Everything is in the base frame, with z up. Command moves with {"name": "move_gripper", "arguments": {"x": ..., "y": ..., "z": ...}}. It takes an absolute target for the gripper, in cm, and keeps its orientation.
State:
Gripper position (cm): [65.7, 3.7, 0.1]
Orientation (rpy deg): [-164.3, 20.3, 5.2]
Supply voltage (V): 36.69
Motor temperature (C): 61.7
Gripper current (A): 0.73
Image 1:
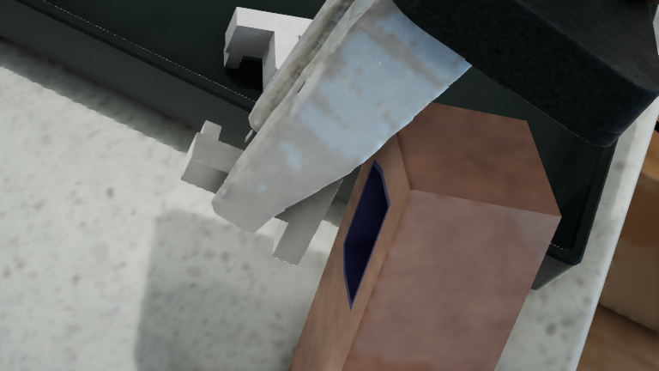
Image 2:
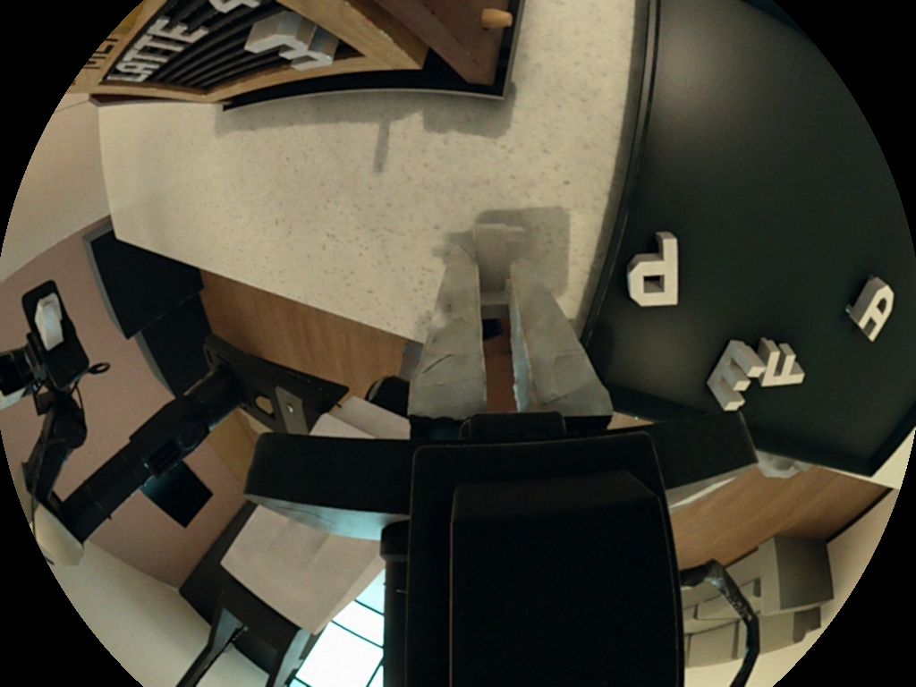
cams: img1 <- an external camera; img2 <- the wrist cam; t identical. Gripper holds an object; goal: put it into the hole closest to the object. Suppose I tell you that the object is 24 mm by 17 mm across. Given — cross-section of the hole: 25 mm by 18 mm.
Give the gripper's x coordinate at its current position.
65.7 cm
